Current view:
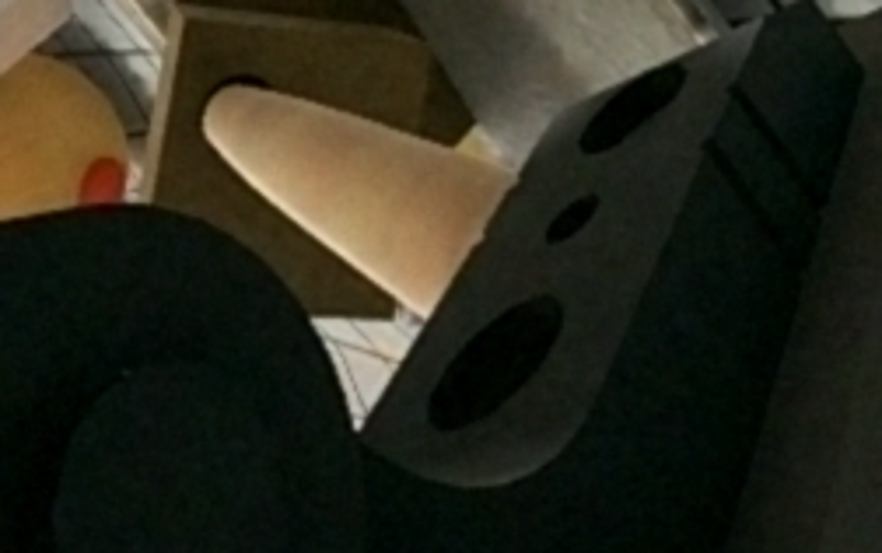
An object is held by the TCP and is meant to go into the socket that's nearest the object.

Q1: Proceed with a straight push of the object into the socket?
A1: Not yet. Swing the object's rear end 4° to the left and 3° toward the bottom of the picture, pivoting on its leading end. Shift the object 1.6 mm to the right. Then push it straight in.

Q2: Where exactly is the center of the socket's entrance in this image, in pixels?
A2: (243,116)

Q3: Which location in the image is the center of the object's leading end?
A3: (236,118)

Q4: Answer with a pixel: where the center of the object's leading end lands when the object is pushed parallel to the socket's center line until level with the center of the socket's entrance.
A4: (234,115)

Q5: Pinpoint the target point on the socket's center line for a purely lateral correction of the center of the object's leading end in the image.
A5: (245,119)
